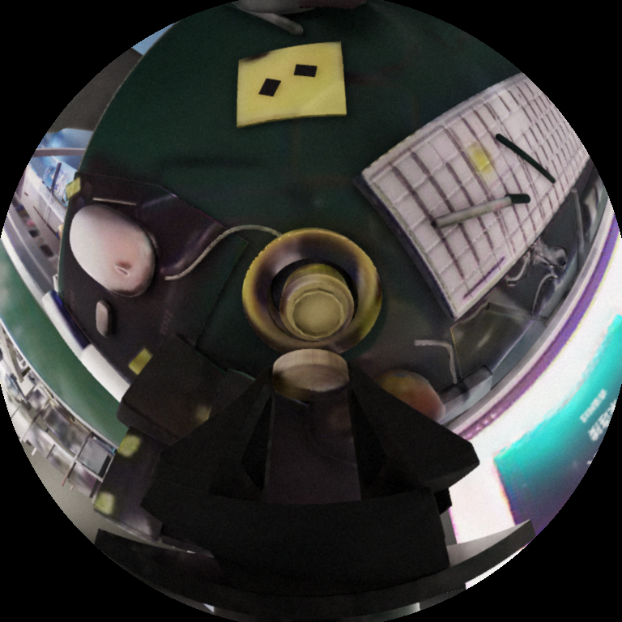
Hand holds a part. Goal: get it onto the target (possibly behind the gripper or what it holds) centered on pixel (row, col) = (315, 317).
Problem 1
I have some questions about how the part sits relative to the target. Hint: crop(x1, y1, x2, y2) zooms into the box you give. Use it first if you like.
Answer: crop(230, 220, 430, 420)
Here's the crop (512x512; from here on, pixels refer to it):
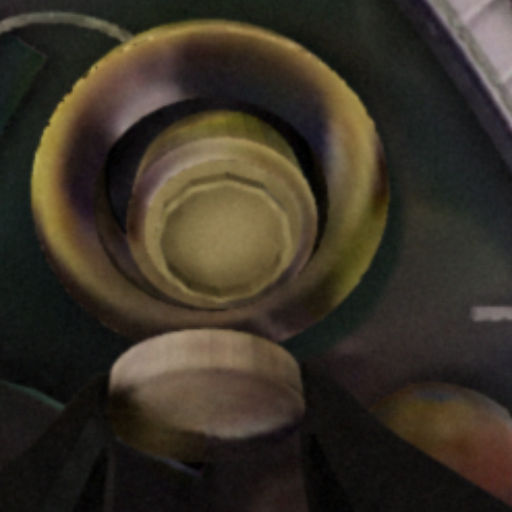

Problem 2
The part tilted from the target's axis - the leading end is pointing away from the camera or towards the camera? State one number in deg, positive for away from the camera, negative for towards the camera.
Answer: -15

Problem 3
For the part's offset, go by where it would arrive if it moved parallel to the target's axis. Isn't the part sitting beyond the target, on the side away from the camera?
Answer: Yes

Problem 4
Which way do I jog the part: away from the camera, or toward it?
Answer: toward
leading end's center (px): [205, 386]
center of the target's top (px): [223, 244]
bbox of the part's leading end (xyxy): [109, 328, 300, 430]
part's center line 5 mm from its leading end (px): [205, 407]
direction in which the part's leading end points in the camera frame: [-0.02, -0.68, 0.74]
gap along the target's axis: 34.8 mm
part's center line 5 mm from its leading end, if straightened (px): [205, 403]
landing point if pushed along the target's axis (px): [203, 294]
